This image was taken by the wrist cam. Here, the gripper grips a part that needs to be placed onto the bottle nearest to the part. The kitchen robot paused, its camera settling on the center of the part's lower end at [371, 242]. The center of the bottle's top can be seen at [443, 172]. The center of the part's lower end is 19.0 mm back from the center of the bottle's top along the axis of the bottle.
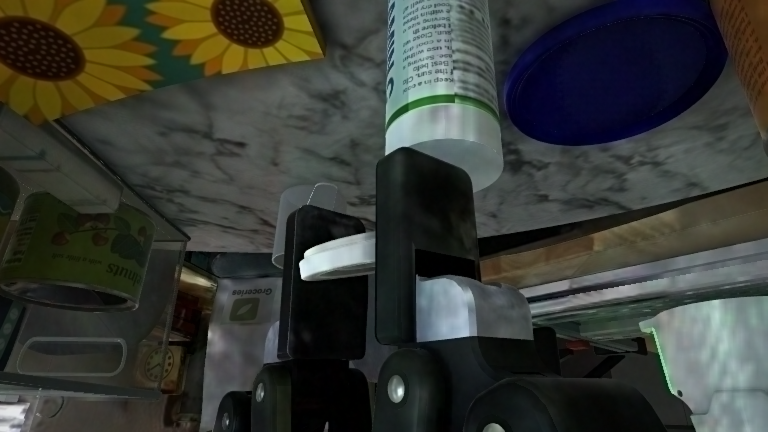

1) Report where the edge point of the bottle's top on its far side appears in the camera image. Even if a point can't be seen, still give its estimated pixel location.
[440, 198]

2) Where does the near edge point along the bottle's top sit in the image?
[448, 138]

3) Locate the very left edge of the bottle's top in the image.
[384, 172]

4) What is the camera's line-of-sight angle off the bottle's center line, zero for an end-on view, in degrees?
60 degrees

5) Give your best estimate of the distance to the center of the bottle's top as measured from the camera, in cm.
11.3 cm

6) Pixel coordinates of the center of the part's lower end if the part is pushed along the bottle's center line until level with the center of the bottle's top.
[374, 170]

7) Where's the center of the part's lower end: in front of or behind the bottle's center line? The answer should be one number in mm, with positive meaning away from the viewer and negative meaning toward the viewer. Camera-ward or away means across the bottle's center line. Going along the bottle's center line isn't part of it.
-1.0

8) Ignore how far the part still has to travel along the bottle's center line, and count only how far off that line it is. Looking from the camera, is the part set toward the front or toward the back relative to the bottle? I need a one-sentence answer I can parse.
It is set toward the front.

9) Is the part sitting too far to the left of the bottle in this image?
Yes

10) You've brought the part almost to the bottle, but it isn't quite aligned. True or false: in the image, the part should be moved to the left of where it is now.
False

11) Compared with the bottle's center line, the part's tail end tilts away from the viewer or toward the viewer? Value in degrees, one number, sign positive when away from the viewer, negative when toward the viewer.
14

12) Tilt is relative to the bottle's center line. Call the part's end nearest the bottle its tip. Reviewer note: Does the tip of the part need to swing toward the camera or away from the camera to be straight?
The tip needs to swing 14° away from the camera.

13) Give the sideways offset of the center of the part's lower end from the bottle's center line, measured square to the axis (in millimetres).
17.3 mm
